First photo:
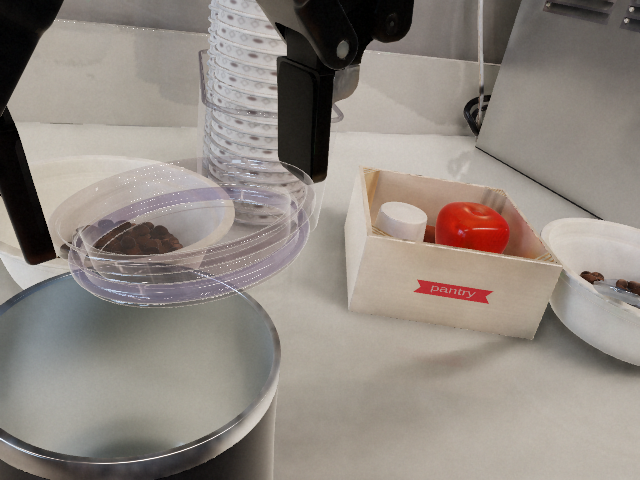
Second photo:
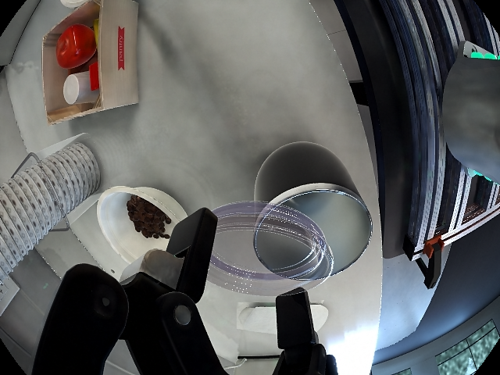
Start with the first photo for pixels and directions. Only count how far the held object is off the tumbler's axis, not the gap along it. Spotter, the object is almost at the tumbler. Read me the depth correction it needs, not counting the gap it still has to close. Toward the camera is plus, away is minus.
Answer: +31.4 mm
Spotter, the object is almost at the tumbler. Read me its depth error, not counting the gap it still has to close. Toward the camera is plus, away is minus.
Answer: -31.4 mm
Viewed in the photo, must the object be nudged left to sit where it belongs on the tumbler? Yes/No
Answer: Yes
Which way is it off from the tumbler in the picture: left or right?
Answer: Right
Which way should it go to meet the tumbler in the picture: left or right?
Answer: Left
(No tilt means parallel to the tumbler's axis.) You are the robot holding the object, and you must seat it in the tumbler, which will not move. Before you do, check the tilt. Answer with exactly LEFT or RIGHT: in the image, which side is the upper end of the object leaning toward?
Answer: LEFT
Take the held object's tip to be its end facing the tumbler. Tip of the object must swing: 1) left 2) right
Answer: 1
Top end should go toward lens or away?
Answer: toward
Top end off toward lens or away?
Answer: away
